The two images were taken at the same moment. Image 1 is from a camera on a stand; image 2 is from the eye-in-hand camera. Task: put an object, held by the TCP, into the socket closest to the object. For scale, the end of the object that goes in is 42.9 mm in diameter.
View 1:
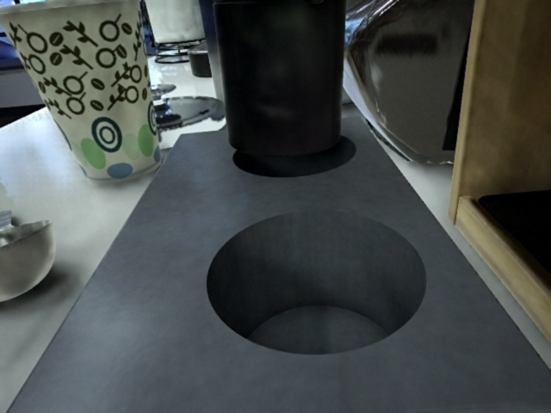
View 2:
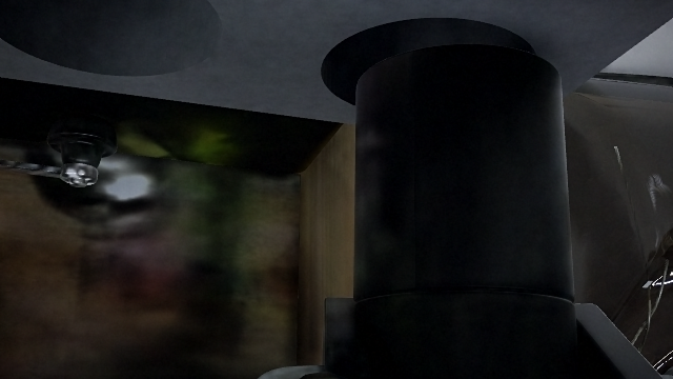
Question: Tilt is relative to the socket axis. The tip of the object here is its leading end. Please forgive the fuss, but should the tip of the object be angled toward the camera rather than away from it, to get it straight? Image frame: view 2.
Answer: No

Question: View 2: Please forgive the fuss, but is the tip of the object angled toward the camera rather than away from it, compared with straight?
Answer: Yes

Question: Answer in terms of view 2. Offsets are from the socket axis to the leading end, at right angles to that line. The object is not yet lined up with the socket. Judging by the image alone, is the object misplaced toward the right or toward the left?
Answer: Toward the right

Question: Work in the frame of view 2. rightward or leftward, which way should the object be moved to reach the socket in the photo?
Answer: leftward

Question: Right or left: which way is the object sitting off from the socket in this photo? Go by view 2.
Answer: right
